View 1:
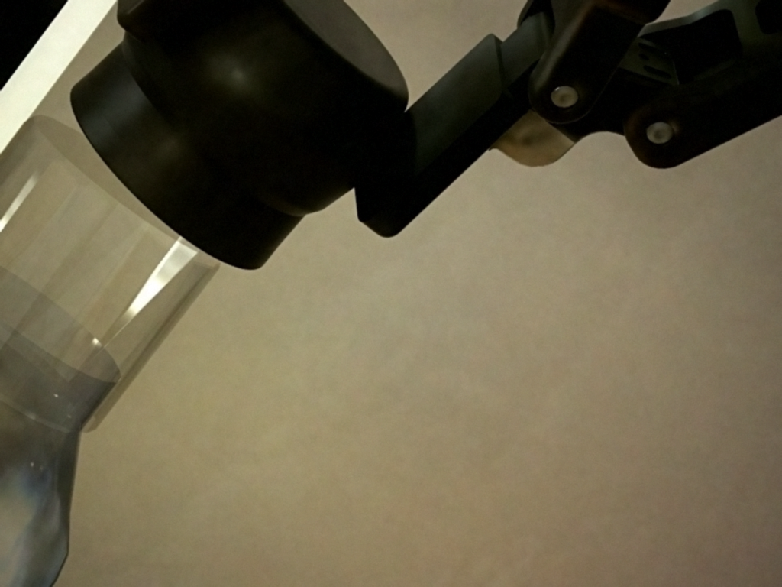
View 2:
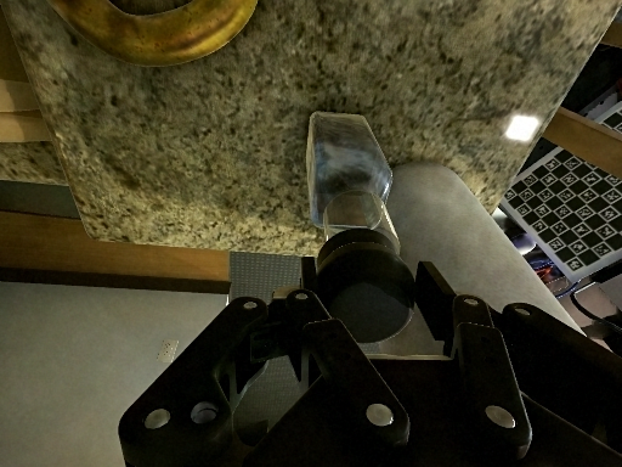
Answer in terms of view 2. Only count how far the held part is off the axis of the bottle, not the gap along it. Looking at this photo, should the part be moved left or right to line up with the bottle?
It should be moved right.
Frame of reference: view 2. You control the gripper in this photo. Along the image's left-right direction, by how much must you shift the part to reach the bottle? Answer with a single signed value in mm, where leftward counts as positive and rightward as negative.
-5.4 mm
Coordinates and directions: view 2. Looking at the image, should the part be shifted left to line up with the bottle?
No
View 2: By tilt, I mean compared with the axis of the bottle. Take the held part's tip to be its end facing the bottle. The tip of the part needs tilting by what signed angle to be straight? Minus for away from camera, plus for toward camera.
+10°
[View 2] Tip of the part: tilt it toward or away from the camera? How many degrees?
Toward, 10°
